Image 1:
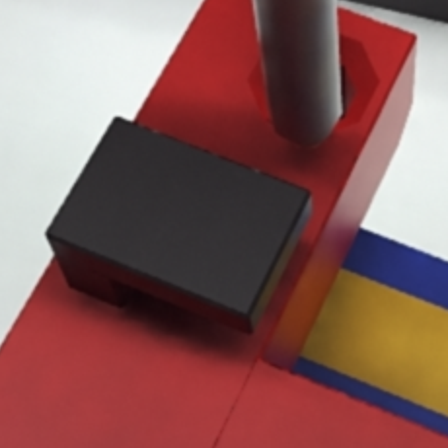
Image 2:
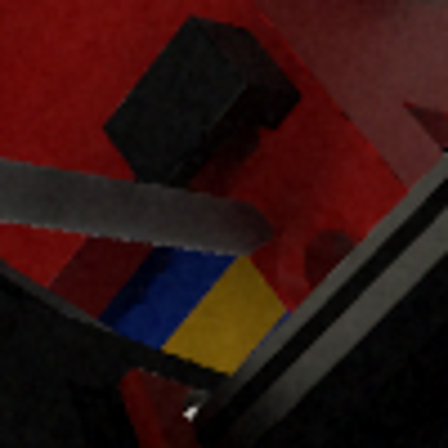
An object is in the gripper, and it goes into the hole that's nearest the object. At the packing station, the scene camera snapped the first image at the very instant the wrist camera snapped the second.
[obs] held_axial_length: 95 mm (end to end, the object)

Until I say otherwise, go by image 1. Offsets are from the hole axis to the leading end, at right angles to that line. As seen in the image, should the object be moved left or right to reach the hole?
Right
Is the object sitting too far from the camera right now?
No
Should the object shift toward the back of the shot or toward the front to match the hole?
Toward the back
